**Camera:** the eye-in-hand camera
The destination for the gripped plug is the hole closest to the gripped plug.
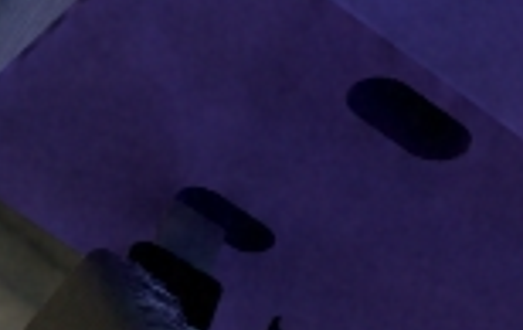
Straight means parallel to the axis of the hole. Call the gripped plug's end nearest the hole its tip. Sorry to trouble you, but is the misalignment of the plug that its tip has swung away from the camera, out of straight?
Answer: No
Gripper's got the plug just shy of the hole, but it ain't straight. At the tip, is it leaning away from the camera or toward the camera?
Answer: Toward
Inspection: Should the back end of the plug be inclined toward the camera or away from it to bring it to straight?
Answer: The back end should be inclined 9.8° toward the camera.
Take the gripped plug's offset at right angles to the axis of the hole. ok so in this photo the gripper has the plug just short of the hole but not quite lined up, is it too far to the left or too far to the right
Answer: too far to the left
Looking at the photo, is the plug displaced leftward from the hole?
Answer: Yes
